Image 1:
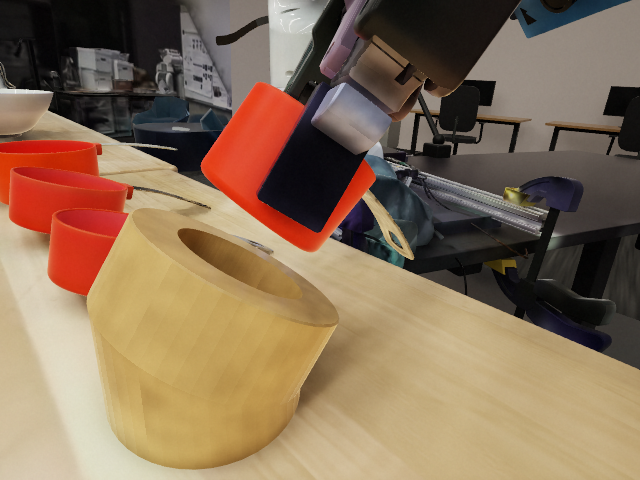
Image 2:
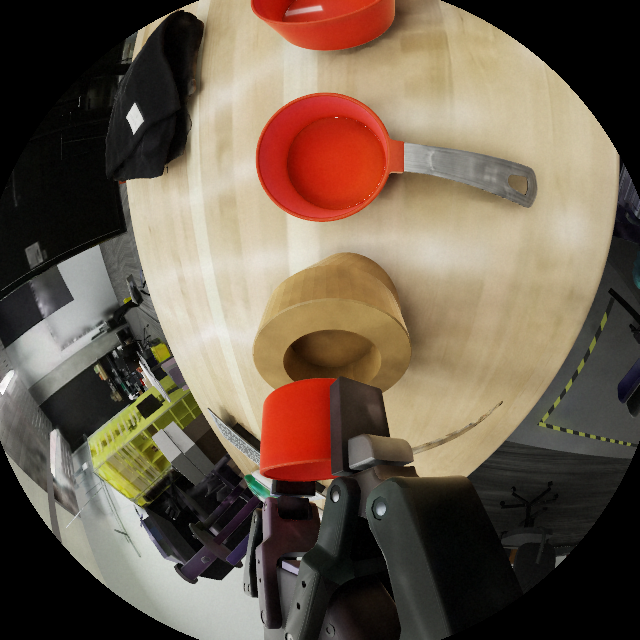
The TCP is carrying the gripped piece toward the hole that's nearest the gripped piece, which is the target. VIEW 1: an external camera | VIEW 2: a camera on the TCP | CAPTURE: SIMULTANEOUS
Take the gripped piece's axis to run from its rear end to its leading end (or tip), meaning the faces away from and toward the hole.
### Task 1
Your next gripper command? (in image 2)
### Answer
Swing the gripped piece's rear end 8° to the left and 4° toward the viewer, pivoting on its leading end. Move the gripped piece 8.5 mm to the right and 4.4 mm toward the viewer. Then slide it straight in.
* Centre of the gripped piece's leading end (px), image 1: (256, 213)
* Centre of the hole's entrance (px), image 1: (242, 262)
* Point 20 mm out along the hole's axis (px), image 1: (267, 216)
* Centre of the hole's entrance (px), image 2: (332, 366)
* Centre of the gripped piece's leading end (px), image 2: (314, 402)
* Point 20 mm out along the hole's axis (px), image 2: (332, 398)
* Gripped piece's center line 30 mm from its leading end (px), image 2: (321, 461)
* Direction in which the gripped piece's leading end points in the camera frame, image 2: [-0.11, -0.68, 0.72]
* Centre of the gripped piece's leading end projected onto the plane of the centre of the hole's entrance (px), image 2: (316, 371)
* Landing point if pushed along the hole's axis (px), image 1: (230, 261)

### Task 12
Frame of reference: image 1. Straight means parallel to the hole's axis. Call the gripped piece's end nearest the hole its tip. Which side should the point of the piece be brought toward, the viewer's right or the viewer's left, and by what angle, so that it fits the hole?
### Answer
The viewer's right, 9°

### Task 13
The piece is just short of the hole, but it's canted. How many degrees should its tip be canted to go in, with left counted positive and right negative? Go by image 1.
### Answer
-9°

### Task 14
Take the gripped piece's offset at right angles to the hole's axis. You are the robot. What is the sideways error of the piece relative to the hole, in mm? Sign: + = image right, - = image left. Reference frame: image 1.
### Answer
-4.1 mm

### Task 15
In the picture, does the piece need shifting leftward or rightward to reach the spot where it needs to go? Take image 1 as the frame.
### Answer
It needs shifting rightward.
